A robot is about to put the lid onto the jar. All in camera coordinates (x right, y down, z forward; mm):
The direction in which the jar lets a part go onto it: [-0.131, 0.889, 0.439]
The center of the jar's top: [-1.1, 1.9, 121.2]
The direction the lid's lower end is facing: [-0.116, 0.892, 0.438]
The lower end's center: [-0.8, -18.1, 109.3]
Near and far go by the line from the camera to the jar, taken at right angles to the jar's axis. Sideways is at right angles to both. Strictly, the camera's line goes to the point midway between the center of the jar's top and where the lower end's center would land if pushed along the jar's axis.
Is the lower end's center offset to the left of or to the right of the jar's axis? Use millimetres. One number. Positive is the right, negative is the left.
-2.7

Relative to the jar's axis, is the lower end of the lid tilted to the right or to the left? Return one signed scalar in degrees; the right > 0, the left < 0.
+0.9

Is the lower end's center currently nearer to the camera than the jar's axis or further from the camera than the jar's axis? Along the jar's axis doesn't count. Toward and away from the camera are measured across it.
Nearer
